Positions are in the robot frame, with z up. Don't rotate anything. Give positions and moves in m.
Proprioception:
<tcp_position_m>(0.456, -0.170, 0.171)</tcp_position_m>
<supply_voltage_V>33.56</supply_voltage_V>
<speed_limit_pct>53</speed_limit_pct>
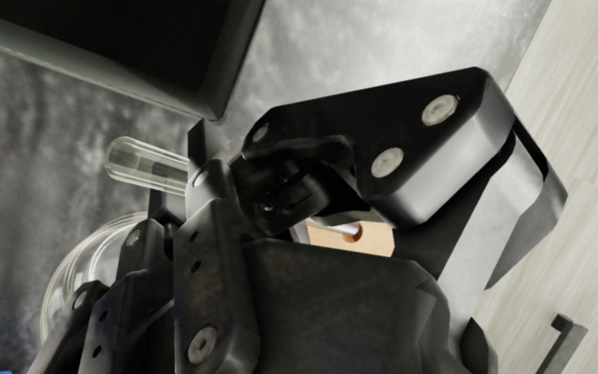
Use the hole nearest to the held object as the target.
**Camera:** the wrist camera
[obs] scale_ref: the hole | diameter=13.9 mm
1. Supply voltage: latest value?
33.56 V
